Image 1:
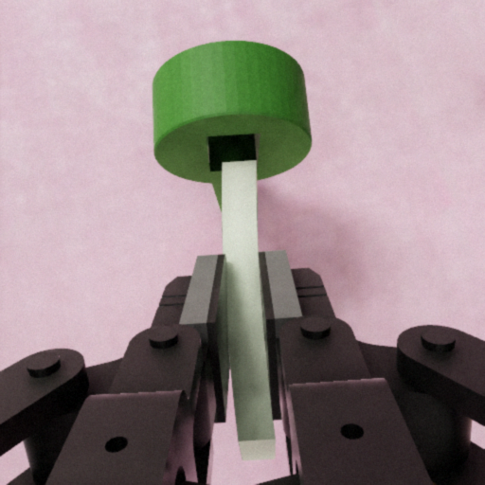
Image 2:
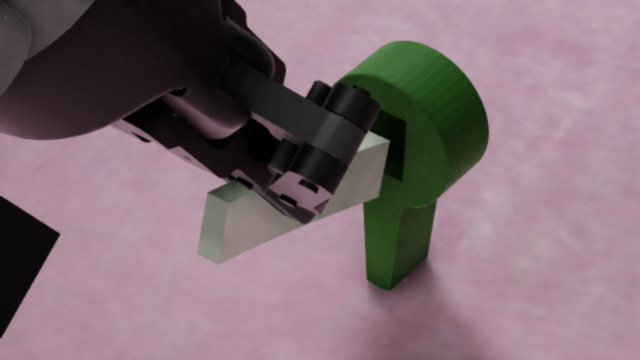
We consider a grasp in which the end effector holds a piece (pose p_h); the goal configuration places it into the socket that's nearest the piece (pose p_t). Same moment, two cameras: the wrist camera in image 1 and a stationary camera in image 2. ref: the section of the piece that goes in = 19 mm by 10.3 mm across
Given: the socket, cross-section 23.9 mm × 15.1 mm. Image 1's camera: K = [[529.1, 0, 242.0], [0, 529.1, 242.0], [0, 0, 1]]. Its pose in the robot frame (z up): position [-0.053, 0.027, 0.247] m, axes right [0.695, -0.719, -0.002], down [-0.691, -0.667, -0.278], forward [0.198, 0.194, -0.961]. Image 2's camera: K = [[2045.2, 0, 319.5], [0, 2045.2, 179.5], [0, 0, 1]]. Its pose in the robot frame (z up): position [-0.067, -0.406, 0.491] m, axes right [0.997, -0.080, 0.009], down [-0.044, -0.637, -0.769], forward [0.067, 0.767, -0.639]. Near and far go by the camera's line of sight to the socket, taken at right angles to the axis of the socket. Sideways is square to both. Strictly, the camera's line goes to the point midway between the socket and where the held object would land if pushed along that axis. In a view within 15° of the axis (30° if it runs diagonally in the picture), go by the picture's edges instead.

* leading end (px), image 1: [240, 182]
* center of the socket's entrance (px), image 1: [233, 153]
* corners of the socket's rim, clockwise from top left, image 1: [206, 136], [260, 133], [257, 168], [210, 171]
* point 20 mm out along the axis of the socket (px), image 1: [238, 217]
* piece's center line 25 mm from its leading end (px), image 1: [245, 253]
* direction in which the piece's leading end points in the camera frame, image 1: [-0.05, -0.83, 0.55]
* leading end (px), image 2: [371, 163]
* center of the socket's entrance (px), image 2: [384, 142]
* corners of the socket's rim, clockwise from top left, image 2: [365, 102], [406, 121], [402, 182], [363, 162]
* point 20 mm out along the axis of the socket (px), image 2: [344, 175]
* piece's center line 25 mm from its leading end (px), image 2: [322, 183]
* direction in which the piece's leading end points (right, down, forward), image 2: [0.59, -0.24, 0.77]
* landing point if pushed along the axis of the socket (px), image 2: [388, 148]
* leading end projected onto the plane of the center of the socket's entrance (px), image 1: [238, 155]
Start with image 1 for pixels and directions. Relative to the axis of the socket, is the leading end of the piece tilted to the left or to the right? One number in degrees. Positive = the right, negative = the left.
1
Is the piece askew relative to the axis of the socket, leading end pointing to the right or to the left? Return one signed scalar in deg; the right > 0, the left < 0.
1
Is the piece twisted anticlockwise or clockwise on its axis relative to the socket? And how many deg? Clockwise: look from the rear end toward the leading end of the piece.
2 degrees anticlockwise
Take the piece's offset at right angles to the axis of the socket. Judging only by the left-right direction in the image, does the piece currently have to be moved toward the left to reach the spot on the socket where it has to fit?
Yes
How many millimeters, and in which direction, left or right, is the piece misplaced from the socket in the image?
2 mm, right
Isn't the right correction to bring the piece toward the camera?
Yes
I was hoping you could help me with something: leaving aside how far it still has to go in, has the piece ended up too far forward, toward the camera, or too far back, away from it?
back
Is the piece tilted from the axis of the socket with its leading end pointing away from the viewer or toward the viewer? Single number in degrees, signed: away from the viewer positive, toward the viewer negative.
18
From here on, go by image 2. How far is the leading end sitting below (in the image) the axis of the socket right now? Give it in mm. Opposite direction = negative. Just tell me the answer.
2
